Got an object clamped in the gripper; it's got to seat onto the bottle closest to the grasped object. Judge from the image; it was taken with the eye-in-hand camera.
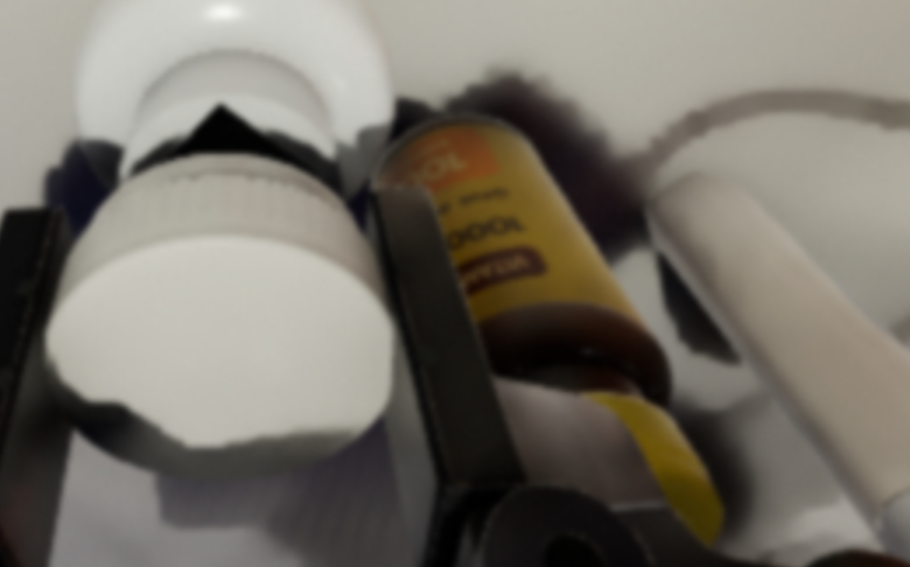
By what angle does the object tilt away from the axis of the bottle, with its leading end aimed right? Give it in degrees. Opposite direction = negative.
-1
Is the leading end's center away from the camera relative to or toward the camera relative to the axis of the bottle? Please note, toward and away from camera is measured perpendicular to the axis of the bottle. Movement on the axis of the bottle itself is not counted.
away
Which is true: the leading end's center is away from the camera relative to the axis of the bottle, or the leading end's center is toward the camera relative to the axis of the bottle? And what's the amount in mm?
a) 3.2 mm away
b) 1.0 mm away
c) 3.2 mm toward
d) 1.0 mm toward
a
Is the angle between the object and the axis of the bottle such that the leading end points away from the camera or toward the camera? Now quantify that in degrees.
toward, 1°
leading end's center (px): (223, 270)
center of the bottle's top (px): (230, 193)
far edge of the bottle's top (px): (226, 278)
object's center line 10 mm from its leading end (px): (222, 329)
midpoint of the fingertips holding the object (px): (223, 247)
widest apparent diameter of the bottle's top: 222 px
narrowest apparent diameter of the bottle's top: 180 px
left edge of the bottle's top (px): (117, 188)
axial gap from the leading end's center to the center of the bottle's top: 12.6 mm
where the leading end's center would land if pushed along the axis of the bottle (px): (226, 211)
